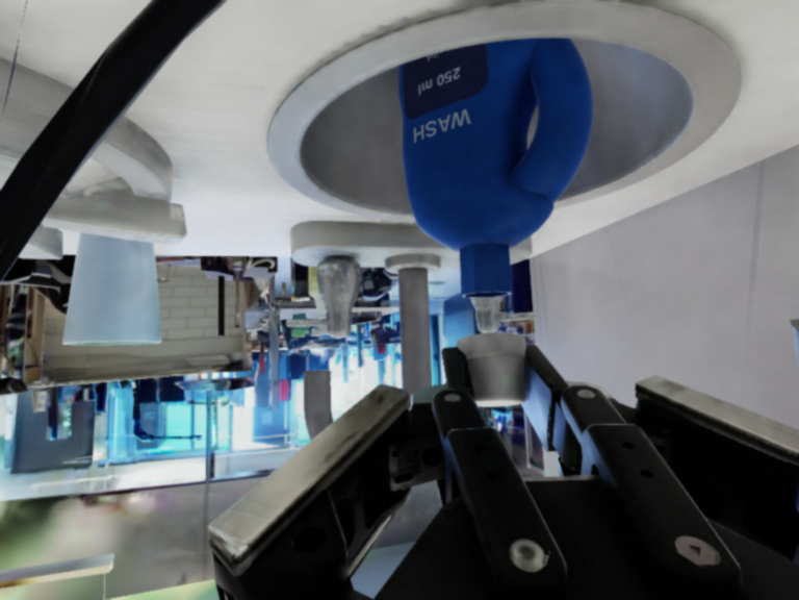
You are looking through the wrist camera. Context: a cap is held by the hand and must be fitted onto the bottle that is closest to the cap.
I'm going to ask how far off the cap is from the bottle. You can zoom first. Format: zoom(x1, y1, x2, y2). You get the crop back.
zoom(400, 250, 580, 430)
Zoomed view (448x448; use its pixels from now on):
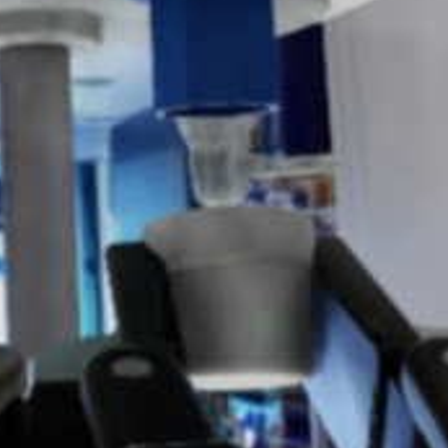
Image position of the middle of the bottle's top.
(216, 111)
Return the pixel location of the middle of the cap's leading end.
(225, 226)
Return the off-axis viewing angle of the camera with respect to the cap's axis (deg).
76 degrees
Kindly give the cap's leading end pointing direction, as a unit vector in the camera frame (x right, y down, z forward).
[-0.01, -0.94, 0.33]
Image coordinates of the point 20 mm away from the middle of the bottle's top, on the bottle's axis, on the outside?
(224, 239)
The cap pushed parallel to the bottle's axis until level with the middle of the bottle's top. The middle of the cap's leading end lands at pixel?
(218, 107)
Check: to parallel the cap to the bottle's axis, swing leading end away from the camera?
no
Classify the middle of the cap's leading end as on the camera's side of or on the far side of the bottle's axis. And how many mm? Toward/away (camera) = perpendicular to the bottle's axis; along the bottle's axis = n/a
Unclear from this view: somewhere between 17.0 mm to the camera's side and 2.0 mm to the camera's side. A closer look or another angle would help.
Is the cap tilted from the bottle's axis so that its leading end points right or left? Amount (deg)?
left, 1 degree
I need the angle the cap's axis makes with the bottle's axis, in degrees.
13 degrees
